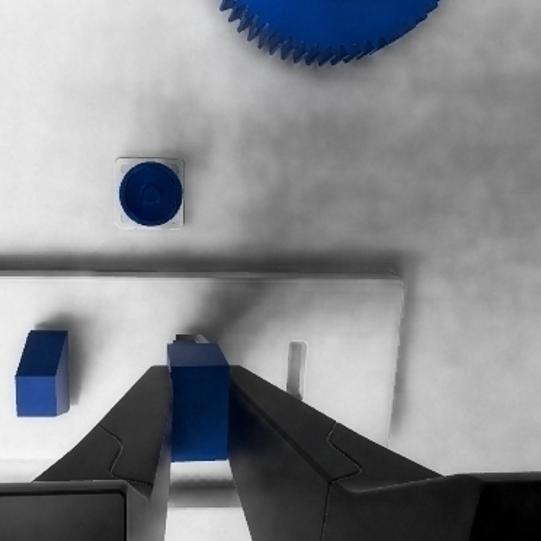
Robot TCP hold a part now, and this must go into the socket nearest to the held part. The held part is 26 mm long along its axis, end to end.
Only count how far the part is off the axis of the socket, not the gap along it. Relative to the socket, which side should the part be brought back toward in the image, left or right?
Right
